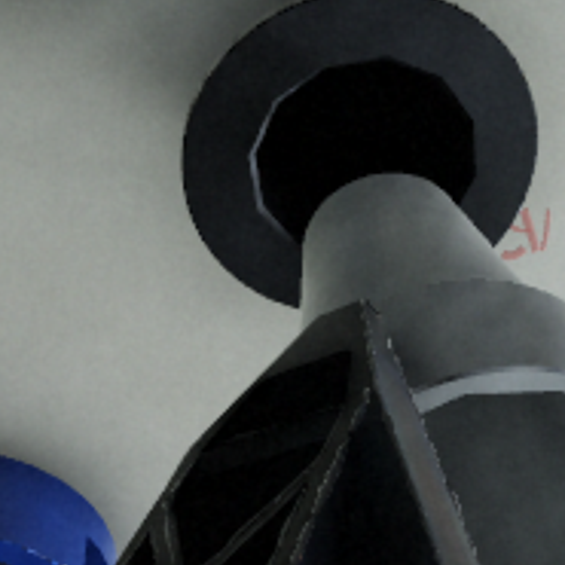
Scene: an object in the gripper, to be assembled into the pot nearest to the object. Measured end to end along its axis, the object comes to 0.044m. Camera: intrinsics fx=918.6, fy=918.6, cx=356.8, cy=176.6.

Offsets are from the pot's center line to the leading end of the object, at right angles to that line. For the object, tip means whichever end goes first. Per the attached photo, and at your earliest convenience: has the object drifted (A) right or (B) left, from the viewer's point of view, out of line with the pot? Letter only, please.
B
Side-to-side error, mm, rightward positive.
-1.6 mm
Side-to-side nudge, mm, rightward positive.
1.6 mm
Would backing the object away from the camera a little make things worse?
Yes
